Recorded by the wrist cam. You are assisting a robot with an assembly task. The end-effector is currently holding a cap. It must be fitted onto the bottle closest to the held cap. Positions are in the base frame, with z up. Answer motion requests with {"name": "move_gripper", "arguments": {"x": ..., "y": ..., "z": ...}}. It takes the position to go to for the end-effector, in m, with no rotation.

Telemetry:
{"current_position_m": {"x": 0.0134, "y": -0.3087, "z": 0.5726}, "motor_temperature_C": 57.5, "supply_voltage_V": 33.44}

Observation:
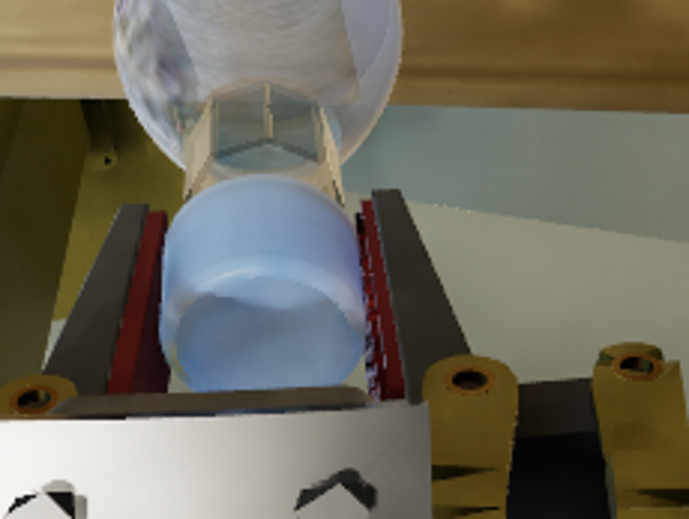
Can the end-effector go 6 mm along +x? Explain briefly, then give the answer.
Now at {"x": 0.0134, "y": -0.3087, "z": 0.5726}
Move by {"x": 0.0060, "y": 0.0000, "z": 0.0000}
x: 0.0134 + 0.0060 = 0.0194
y: -0.3087 + 0.0000 = -0.3087
z: 0.5726 + 0.0000 = 0.5726
=> {"name": "move_gripper", "arguments": {"x": 0.0194, "y": -0.3087, "z": 0.5726}}

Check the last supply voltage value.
33.44 V
